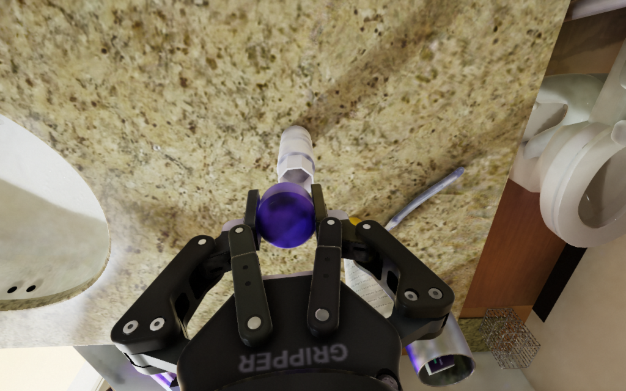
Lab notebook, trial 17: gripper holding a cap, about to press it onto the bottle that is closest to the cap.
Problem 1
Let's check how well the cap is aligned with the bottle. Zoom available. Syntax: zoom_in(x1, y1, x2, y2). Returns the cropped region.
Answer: zoom_in(230, 110, 380, 260)
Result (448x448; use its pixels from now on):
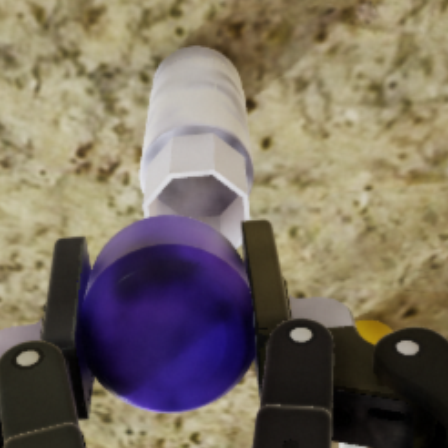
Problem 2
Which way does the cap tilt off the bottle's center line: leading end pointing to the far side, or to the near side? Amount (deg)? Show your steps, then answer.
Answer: Leading end at (169, 289)
30 mm back along its center line: (166, 337)
If it were straight, that would be at (164, 368)
The difference has a component of 28.9 px to the near side
At about 4.11 px/mm, that's 28.9 / 4.11 = 7.0 mm
Its tail end leans asin(7.0 / 30) = 13° that way, so its leading end points to the far side
Answer: 13° to the far side
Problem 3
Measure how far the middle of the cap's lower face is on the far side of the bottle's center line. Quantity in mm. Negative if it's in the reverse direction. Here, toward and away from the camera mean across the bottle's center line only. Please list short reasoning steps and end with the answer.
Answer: Leading end at (169, 289), bottle at (197, 219)
Gap along the axis ≈ 46.6 mm
Pushed straight on, it lands at (175, 200)
Its miss has a component of 17.7 px to the near side
Scale that way ≈ 3.22 px/mm
Offset = 17.7 / 3.22 = 5.5 mm
Answer: -5.5
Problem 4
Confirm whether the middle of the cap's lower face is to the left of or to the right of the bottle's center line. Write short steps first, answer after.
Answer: Leading end at (169, 289), bottle at (197, 219)
Gap along the axis ≈ 46.6 mm
Pushed straight on, it lands at (175, 200)
Its miss has a component of 22.7 px left
Scale that way ≈ 3.61 px/mm
Offset = 22.7 / 3.61 = 6.3 mm
Answer: Left
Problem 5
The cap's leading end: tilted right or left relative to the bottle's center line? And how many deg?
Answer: 0°
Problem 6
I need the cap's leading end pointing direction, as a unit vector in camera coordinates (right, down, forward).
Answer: [-0.06, -0.28, 0.96]
